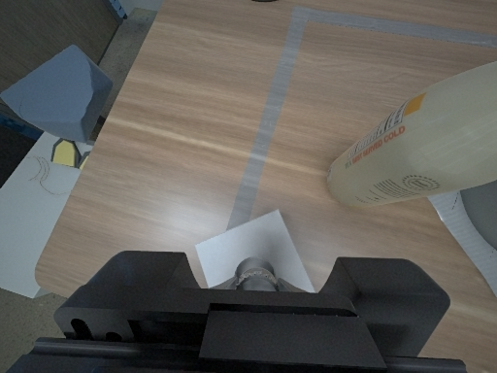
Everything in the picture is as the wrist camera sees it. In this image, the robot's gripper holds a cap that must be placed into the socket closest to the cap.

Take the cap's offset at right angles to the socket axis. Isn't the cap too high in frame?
No
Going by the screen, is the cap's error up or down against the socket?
The error is down on the screen.
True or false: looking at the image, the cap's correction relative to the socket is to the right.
False
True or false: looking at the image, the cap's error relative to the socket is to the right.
True
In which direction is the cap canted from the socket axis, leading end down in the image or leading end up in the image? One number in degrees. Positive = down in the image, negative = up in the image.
+1
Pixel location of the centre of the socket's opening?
(254, 278)
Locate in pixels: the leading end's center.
(257, 288)
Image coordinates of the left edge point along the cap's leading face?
(237, 288)
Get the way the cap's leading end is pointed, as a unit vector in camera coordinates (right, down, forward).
[0.04, 0.24, 0.97]
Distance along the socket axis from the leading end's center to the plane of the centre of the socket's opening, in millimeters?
Unclear when looking along the axis: about 0 to 18 mm. A look from the side would help.
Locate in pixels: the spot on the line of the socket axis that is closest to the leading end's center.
(254, 283)
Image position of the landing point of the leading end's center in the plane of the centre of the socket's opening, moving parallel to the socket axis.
(257, 283)
